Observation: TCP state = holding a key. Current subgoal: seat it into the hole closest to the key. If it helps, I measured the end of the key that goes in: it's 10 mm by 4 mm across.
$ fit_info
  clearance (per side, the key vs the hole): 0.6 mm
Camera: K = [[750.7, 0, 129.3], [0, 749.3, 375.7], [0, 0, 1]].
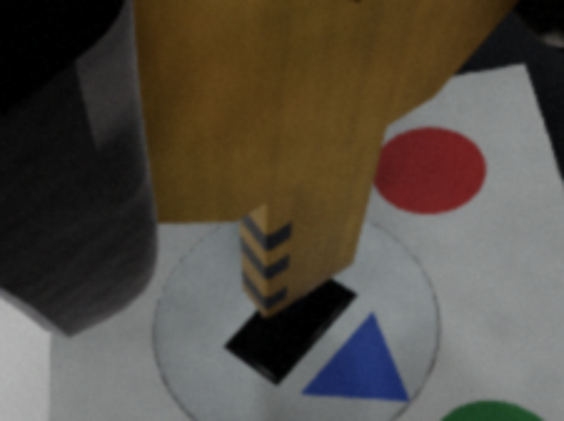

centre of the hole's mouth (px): (290, 321)
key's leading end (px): (296, 288)
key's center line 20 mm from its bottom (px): (308, 170)
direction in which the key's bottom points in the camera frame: [0.16, 0.32, 0.93]
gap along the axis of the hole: 7 mm
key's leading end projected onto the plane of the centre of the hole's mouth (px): (298, 323)

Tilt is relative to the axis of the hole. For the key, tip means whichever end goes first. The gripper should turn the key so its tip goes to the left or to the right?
So the tip goes to the right.

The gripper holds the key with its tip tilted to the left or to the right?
The tip is tilted to the left.

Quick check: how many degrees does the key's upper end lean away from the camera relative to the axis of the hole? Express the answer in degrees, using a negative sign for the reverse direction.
-4.9

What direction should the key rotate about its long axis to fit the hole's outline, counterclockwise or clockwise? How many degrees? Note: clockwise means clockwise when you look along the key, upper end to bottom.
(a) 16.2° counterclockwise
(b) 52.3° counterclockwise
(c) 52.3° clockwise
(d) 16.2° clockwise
a

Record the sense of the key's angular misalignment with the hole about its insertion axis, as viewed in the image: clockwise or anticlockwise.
clockwise

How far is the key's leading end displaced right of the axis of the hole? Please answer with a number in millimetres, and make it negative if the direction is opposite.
1

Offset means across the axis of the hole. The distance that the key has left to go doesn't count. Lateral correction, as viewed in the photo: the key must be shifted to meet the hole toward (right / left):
Left

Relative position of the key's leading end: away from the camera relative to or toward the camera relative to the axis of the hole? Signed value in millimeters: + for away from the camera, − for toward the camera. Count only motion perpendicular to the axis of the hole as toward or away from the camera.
0
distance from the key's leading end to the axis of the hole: 1 mm
